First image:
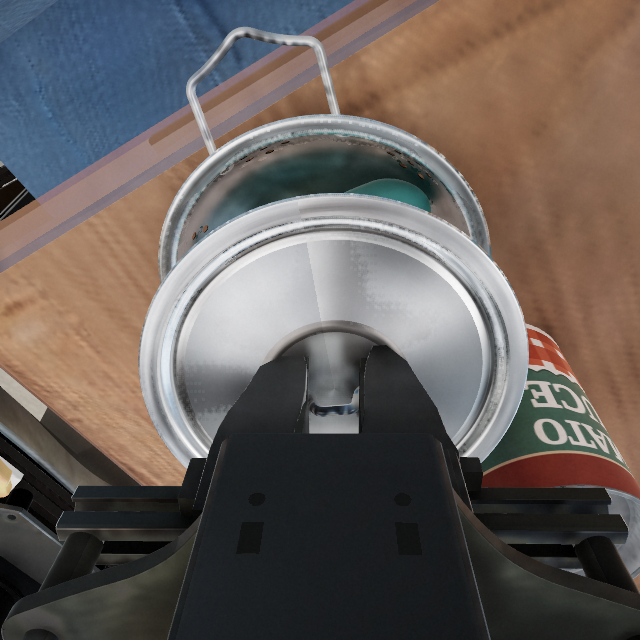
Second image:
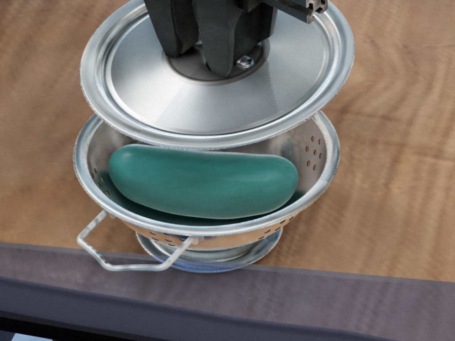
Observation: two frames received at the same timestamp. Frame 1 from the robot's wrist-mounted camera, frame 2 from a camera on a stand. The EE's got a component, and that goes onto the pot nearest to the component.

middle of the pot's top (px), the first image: (325, 284)
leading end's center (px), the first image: (333, 378)
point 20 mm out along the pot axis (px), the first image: (327, 322)
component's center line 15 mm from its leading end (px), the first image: (336, 413)
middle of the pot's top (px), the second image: (206, 146)
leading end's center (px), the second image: (216, 60)
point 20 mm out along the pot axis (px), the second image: (205, 103)
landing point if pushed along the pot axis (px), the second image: (218, 136)
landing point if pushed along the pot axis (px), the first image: (329, 305)
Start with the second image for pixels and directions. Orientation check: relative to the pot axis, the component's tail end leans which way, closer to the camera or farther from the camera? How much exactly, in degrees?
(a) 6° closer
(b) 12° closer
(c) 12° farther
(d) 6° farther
a
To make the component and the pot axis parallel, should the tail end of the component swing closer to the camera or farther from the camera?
farther
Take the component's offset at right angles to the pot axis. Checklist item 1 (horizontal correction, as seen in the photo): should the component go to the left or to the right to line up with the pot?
Left
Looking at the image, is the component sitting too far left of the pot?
No
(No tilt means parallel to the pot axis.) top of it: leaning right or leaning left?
left
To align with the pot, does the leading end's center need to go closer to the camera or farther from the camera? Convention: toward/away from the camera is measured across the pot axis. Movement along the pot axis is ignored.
closer
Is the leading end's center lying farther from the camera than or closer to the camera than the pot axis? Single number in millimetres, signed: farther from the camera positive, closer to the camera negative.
7
